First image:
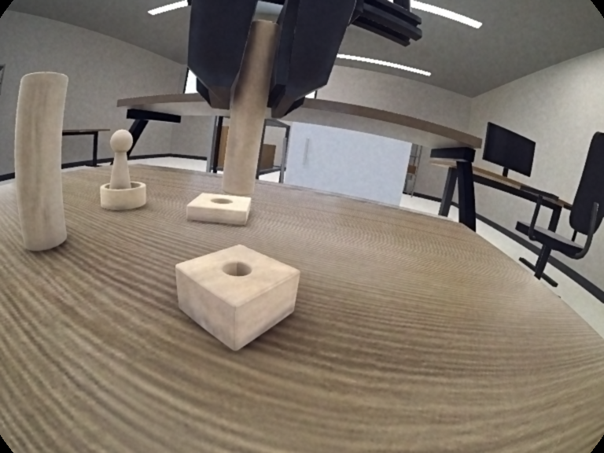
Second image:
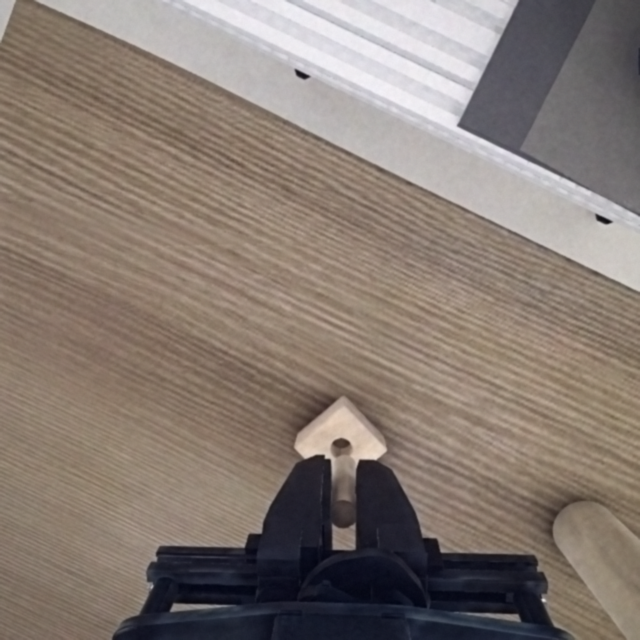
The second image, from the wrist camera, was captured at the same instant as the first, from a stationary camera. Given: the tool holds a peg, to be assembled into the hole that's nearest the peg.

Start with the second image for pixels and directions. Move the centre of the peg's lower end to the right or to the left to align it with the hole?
left
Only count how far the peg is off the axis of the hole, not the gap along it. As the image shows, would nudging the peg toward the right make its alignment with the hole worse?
Yes
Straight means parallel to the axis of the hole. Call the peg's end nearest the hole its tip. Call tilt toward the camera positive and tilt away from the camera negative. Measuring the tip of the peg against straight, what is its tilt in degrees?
-5°
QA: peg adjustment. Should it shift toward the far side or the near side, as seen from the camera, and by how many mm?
Far side, 3.1 mm
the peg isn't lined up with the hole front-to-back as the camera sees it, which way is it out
forward, toward the camera
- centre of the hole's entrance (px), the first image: (236, 267)
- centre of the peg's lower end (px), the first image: (237, 191)
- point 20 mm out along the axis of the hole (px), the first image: (241, 207)
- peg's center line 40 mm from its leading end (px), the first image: (261, 47)
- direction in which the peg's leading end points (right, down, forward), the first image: [-0.18, 0.91, 0.37]
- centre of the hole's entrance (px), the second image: (341, 449)
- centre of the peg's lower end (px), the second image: (344, 465)
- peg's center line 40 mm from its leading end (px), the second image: (343, 506)
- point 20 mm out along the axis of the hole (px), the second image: (340, 467)
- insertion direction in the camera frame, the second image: [0.05, -0.12, 0.99]
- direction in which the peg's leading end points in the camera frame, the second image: [0.06, -0.03, 1.00]
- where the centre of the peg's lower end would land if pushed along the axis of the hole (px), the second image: (344, 442)
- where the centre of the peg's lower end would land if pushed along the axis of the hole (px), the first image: (232, 272)
